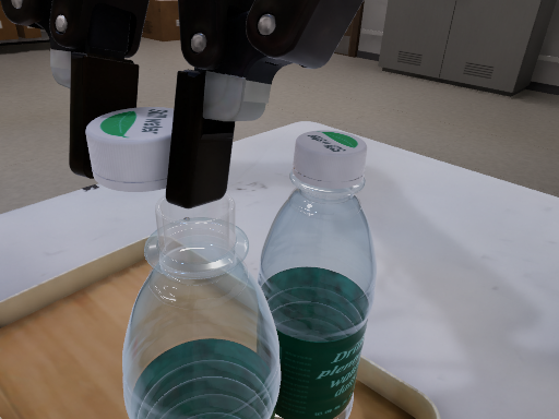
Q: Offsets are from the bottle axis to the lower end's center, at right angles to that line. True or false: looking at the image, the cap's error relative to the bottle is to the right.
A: False

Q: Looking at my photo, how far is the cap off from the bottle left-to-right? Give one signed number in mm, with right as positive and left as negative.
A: -14 mm

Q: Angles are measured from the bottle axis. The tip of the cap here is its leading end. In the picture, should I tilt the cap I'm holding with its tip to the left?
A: Yes

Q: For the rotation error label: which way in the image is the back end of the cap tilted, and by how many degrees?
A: Left, 2.5°

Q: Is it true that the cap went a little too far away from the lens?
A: Yes

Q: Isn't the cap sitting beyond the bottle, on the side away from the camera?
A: Yes
